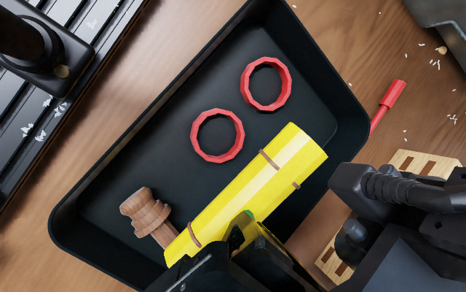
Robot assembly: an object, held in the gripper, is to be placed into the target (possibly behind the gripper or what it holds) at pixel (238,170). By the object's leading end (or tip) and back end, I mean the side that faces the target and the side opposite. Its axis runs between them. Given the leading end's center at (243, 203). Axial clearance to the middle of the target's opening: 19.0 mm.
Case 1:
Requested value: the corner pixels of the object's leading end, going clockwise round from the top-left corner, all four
(288, 120), (325, 157), (202, 277), (163, 248)

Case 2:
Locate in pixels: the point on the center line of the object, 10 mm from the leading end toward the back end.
(244, 209)

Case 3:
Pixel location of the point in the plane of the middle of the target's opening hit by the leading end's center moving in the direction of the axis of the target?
(235, 195)

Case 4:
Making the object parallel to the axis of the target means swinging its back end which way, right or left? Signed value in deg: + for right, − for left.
13

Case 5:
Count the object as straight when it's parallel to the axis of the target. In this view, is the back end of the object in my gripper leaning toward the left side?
Yes

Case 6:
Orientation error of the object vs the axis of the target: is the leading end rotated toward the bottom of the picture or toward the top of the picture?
up

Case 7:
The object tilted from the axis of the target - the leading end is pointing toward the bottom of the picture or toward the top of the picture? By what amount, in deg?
up, 4 deg

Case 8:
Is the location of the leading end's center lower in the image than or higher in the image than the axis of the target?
lower

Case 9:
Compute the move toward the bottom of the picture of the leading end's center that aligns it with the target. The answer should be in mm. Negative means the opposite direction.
-23.9

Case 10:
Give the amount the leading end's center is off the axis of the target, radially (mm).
24.1 mm
